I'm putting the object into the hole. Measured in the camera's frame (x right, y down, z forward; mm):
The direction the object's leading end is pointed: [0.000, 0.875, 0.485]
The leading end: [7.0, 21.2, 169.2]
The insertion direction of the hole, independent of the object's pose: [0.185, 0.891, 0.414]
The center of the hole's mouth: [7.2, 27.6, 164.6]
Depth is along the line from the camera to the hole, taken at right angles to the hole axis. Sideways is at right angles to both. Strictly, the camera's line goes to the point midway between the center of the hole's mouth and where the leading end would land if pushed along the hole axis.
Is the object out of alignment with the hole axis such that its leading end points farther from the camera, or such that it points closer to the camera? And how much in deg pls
4.9° farther
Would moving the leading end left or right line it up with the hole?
left
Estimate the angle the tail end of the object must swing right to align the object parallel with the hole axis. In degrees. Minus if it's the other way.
-10.3
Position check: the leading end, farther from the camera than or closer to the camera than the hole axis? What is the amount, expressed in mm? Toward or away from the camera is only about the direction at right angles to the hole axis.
6.7 mm farther
